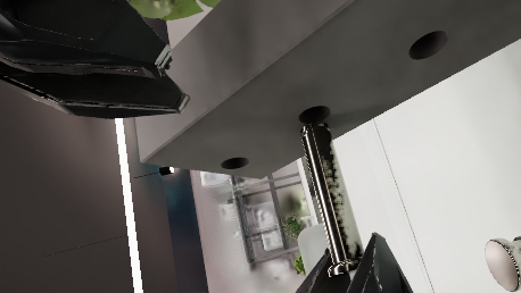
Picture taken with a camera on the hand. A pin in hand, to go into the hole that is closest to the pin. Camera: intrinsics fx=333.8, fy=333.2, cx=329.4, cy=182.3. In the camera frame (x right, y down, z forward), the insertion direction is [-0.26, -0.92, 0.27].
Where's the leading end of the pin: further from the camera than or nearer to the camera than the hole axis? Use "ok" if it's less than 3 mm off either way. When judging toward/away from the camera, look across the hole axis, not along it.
further
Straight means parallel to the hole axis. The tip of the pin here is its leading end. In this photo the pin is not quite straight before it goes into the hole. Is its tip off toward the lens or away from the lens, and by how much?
Away from the lens, 2°
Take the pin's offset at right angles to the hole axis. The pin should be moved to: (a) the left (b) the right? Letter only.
b
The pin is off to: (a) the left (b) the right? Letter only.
a
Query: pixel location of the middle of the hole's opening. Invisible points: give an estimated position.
(314, 115)
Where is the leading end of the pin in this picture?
(314, 128)
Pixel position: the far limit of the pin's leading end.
(315, 135)
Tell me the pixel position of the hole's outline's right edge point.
(330, 110)
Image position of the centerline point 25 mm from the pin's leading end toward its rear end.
(329, 185)
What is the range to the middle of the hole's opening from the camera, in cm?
13.1 cm
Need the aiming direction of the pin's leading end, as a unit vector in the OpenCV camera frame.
[-0.25, -0.92, 0.30]
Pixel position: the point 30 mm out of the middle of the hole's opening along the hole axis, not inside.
(335, 187)
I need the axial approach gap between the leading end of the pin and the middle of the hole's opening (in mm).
1.5
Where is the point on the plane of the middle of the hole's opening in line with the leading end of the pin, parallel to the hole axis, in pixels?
(313, 125)
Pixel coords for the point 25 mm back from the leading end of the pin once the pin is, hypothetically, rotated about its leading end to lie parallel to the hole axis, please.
(330, 185)
